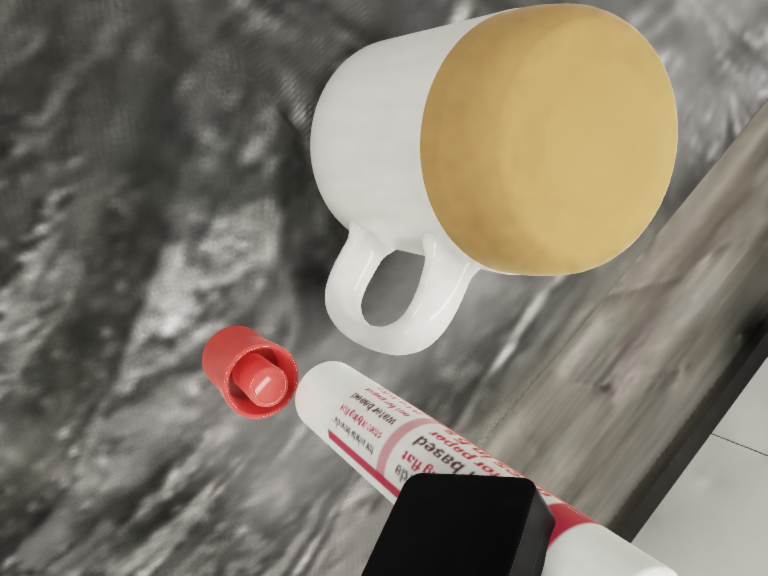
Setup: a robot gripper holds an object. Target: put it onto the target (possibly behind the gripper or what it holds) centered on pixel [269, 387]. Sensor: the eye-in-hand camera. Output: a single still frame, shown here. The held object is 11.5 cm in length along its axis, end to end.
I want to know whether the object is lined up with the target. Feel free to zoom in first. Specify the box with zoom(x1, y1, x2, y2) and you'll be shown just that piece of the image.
zoom(170, 270, 430, 530)
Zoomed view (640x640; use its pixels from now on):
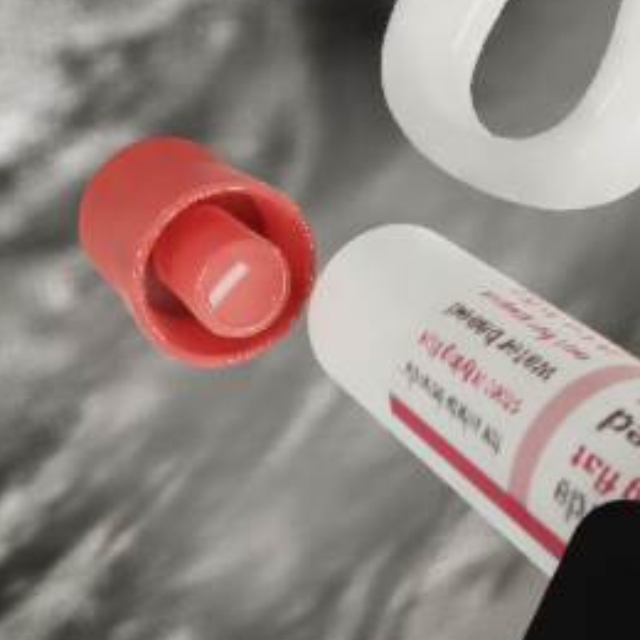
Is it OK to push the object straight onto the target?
Not yet. Move the object 13.6 mm left and 3.5 mm toward the top of the picture. Then slide it straight on.
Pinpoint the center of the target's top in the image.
(244, 289)
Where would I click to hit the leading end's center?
(387, 306)
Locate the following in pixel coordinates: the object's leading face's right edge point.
(464, 291)
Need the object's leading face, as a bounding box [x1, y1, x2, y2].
[305, 221, 464, 390]
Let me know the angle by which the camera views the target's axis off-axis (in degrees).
27.1
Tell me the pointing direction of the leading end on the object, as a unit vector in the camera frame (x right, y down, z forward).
[-0.49, -0.18, 0.85]
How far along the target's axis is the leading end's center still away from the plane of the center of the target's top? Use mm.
2.1 mm
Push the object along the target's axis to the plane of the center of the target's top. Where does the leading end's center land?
(378, 300)
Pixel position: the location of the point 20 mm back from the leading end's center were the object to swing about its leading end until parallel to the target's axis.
(483, 377)
